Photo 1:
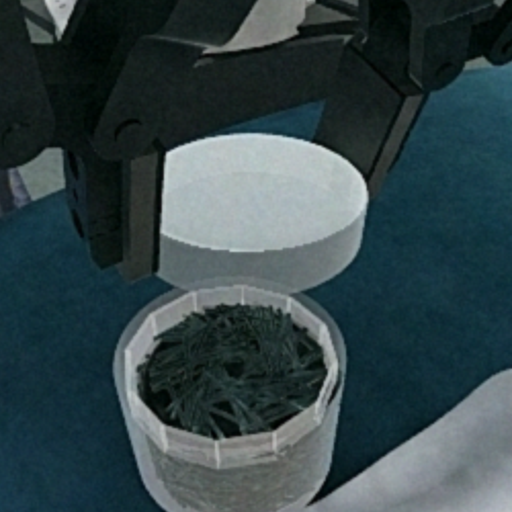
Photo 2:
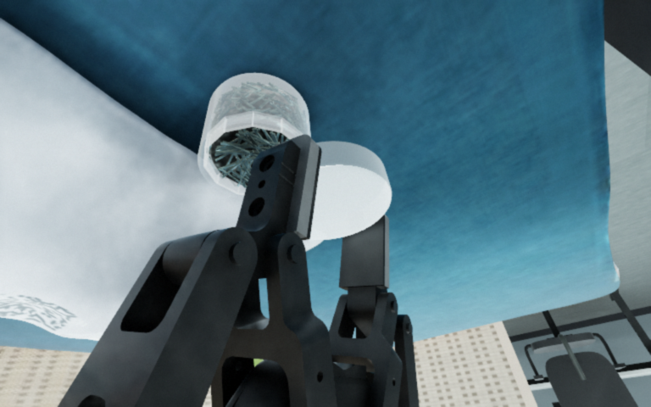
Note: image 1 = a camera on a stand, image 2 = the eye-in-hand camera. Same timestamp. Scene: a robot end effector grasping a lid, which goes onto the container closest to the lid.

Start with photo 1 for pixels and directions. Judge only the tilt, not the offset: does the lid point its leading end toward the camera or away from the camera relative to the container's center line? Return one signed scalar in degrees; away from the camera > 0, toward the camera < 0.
-1
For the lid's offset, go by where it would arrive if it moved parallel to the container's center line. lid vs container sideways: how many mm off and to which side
4.5 mm, right
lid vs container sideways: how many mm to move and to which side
4.5 mm, left
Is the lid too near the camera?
No
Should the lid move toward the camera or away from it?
toward
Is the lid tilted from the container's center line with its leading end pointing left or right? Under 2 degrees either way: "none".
none
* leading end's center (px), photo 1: (248, 226)
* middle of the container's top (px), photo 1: (229, 355)
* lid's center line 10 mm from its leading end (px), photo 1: (249, 190)
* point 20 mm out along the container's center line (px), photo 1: (227, 286)
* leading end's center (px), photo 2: (326, 186)
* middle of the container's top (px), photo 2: (257, 165)
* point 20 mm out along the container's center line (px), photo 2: (255, 200)
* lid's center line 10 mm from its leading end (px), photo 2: (328, 204)
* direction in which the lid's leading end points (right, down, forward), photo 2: [-0.12, -0.80, 0.59]
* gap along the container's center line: 12.8 mm
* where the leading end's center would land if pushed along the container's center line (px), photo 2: (323, 165)
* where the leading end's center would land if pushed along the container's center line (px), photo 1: (247, 267)
